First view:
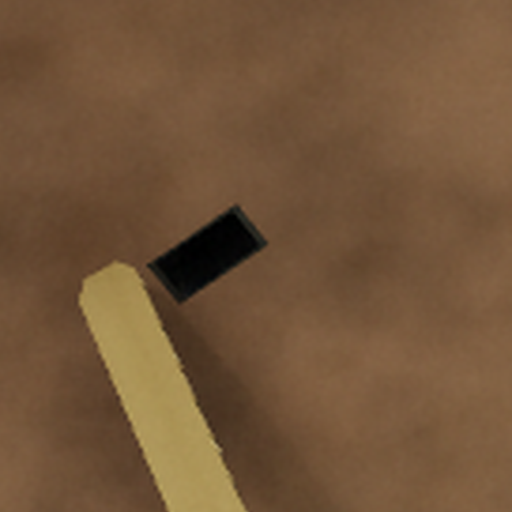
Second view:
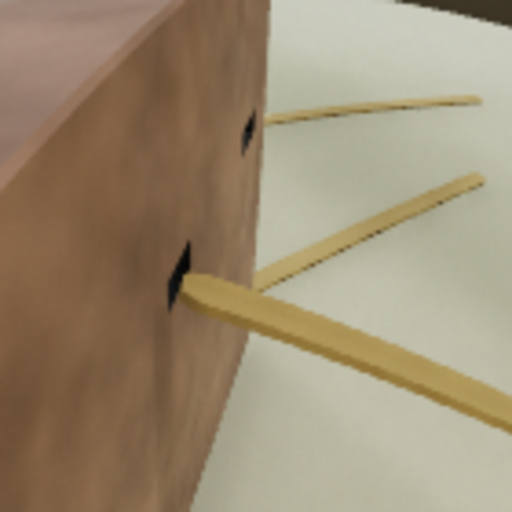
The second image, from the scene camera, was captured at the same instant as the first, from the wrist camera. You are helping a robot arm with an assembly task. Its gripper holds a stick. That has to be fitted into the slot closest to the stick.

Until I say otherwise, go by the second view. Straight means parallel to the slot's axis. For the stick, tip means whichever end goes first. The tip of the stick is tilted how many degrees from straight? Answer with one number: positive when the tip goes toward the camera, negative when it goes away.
+15°
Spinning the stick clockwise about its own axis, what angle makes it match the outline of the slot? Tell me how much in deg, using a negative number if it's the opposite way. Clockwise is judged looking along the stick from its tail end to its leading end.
-9
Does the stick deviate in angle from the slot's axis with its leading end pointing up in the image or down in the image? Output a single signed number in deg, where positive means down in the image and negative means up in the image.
-8
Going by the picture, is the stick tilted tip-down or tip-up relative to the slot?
tip-up
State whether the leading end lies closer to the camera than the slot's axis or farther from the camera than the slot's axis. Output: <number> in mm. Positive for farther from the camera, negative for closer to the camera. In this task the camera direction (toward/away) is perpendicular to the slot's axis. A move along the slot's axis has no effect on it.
-9
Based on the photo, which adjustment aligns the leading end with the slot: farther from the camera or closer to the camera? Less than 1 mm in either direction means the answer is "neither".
farther
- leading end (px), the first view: [104, 275]
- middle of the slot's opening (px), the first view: [207, 254]
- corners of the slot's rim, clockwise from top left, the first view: [155, 263], [232, 210], [260, 245], [183, 297]
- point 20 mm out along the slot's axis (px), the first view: [215, 363]
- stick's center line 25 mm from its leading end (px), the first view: [181, 452]
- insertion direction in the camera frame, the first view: [-0.08, -0.58, 0.81]
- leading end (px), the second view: [181, 286]
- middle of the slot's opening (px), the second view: [180, 274]
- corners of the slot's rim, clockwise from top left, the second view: [189, 239], [189, 267], [169, 310], [169, 281]
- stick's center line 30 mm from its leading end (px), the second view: [445, 385]
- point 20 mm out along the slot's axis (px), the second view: [357, 310]
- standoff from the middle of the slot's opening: 2 mm
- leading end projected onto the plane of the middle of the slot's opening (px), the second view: [158, 282]
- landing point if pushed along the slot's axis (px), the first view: [103, 263]
